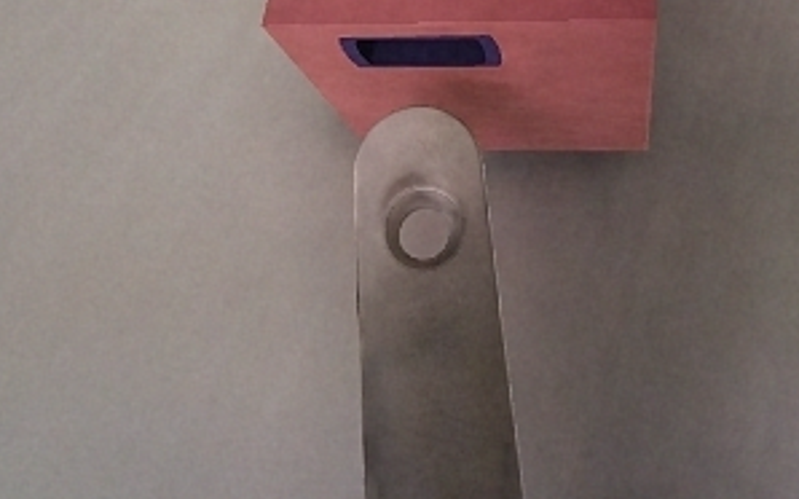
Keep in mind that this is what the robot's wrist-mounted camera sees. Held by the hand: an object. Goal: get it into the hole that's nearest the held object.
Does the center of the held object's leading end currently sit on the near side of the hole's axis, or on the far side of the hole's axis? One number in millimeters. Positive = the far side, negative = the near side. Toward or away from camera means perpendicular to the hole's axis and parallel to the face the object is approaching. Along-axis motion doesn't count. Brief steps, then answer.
Leading end at (414, 111), hole at (421, 52)
Gap along the axis ≈ 12.9 mm
Pushed straight in, it lands at (421, 52)
Its miss has a component of 0.3 px to the near side
Scale that way ≈ 2.04 px/mm
Offset = 0.3 / 2.04 = 0.1 mm
=> -0.1
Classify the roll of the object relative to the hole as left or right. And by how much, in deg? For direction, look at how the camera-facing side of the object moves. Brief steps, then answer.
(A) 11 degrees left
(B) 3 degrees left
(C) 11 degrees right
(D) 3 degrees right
Across its leading end, its midline runs from (385, 114) to (443, 108)
Matched to the hole, that would run from (386, 116) to (443, 105)
So it's rolled about 11° right
=> C
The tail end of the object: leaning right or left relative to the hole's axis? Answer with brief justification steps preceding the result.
Leading end at (414, 111)
50 mm back along its center line: (437, 400)
If it were straight, that would be at (379, 403)
The difference has a component of 57.6 px right
At about 6.15 px/mm, that's 57.6 / 6.15 = 9.4 mm
Its tail end leans asin(9.4 / 50) = 11° that way, so its leading end points left
=> Right
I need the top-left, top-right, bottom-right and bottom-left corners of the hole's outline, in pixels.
(351, 40), (479, 38), (488, 63), (368, 64)
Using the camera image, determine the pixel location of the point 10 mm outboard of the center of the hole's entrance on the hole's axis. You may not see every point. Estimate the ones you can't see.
(416, 97)
